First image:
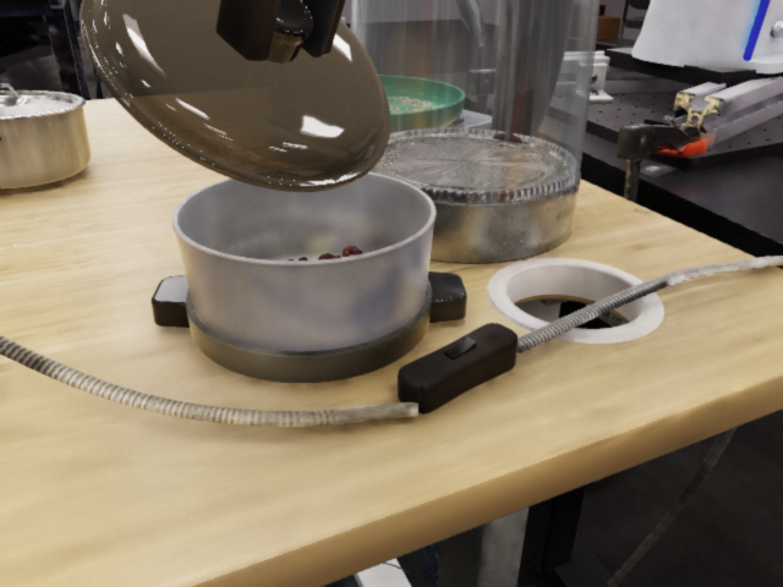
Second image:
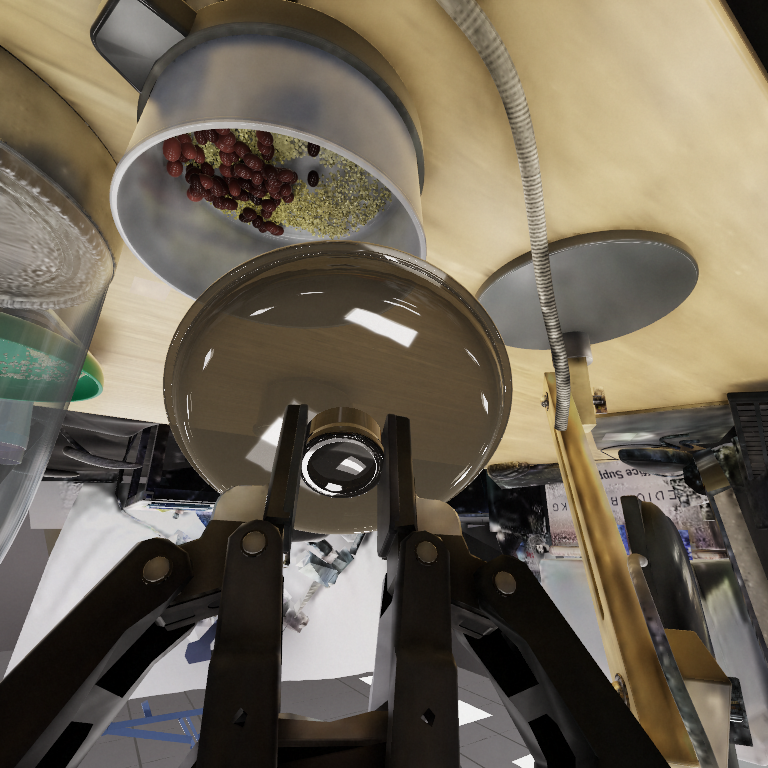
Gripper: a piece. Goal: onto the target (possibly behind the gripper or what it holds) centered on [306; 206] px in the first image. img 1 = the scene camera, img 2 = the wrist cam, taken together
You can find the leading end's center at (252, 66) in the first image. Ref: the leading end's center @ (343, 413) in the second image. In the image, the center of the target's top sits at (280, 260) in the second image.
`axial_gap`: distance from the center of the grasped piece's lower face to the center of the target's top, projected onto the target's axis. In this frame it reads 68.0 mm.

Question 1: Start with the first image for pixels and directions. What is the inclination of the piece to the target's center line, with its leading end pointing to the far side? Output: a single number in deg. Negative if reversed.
+31
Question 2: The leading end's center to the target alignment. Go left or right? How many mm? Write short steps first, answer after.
Leading end at (252, 66), target at (306, 206)
Gap along the axis ≈ 68.0 mm
Pushed straight on, it lands at (267, 228)
Its miss has a component of 40.5 px left
Scale that way ≈ 2.2 px/mm
Offset = 40.5 / 2.2 = 18.4 mm
Answer: right, 18.4 mm
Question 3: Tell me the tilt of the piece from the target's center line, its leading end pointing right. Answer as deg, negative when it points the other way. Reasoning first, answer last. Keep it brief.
Leading end at (252, 66)
10 mm back along its center line: (261, 46)
If it were straight, that would be at (249, 39)
The difference has a component of 11.2 px right
At about 2.68 px/mm, that's 11.2 / 2.68 = 4.2 mm
Its tail end leans asin(4.2 / 10) = 25° that way, so its leading end points left
Answer: -25
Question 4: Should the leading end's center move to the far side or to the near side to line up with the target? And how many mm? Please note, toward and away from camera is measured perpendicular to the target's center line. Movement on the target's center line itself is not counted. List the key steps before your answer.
The first image: leading end at (252, 66), target at (306, 206)
The second image: leading end at (343, 413), target at (280, 260)
Let g be the gap along the axis, d the offset away from the first image's camera, and s the offset to the right in the first image
s ≈ -18.4 mm
In the first image it looks 54.7 mm out along the axis: 0.94 g + 0.35 d + 0.01 s = 54.7
In the second image it looks 28.5 mm across the axis (right is positive): -0.52 d - 0.85 s = 28.5
Solving: g = 67.6 mm, d = -24.7 mm
Answer: far side, 24.7 mm
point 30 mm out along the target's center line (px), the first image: (302, 144)
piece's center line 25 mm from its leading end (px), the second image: (342, 459)
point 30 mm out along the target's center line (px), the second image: (272, 322)
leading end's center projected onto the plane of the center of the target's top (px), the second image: (352, 257)
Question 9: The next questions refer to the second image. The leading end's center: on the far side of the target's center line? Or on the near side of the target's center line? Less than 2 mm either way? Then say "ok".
near side
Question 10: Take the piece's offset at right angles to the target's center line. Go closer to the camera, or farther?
Farther.
